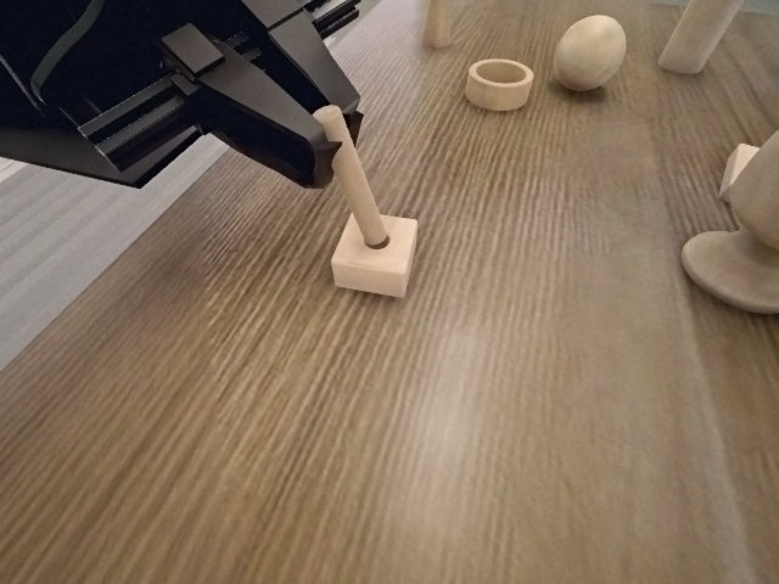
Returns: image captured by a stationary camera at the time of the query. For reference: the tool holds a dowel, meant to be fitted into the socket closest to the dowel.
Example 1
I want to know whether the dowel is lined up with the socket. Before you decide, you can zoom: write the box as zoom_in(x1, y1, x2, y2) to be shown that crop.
zoom_in(300, 160, 430, 290)
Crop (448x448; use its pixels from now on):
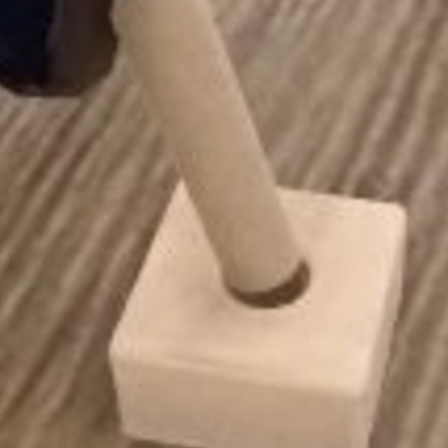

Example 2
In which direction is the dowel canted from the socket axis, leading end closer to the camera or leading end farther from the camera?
closer

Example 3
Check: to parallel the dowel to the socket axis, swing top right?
yes

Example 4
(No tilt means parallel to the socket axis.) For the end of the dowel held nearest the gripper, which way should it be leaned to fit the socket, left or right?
right

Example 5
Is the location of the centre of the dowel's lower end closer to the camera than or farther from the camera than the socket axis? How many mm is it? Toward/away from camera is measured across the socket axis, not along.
closer, 0.7 mm
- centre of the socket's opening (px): [266, 273]
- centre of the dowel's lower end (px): [262, 264]
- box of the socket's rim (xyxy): [223, 242, 310, 305]
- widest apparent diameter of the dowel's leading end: 80 px
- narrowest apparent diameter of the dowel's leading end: 53 px
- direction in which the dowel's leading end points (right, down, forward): [0.25, 0.60, 0.76]
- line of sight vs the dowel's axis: 49°
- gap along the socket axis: 2.1 mm
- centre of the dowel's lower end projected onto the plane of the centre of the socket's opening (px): [262, 278]
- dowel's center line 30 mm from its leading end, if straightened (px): [253, 30]
